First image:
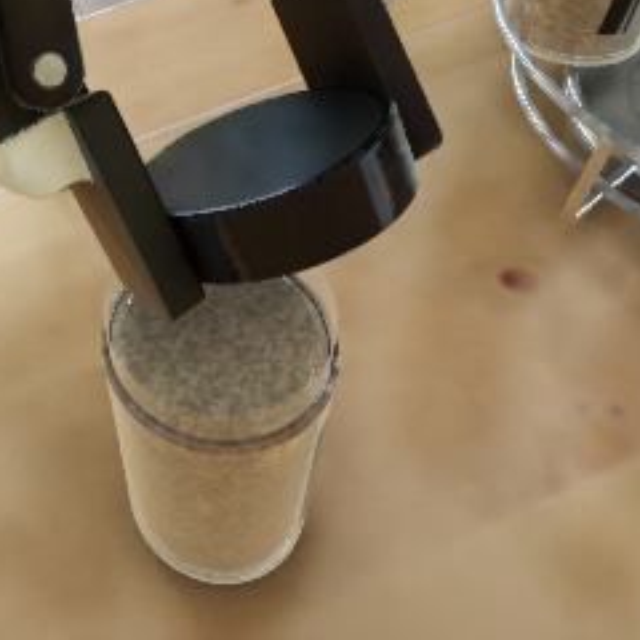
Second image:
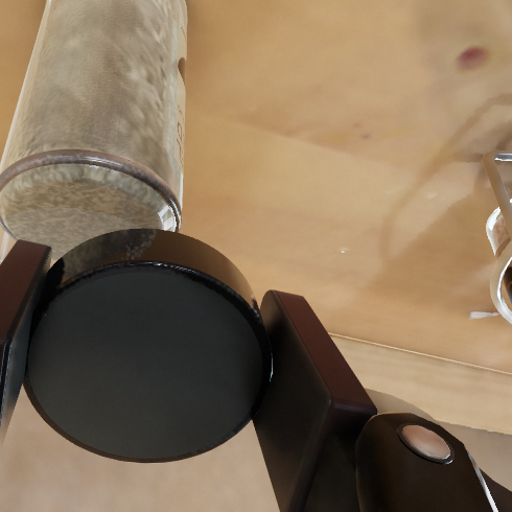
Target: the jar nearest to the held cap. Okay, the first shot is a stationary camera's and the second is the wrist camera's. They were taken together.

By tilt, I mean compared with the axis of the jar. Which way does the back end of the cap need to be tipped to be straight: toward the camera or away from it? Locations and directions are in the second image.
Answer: The back end needs to be tipped away from the camera.
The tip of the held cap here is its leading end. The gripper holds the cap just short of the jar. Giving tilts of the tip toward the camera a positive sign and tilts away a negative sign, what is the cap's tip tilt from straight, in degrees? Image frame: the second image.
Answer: -32°
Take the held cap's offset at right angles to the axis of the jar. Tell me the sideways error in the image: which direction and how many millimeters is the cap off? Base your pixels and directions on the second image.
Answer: Right, 14.7 mm
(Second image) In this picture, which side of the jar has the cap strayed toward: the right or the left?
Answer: It has strayed toward the right.
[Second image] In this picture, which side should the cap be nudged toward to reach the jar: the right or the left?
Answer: It should be nudged toward the left.
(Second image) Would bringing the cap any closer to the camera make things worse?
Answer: Yes
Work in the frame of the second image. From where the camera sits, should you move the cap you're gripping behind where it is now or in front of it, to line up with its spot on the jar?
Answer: Behind
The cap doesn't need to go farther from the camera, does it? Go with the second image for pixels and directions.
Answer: Yes, it does.
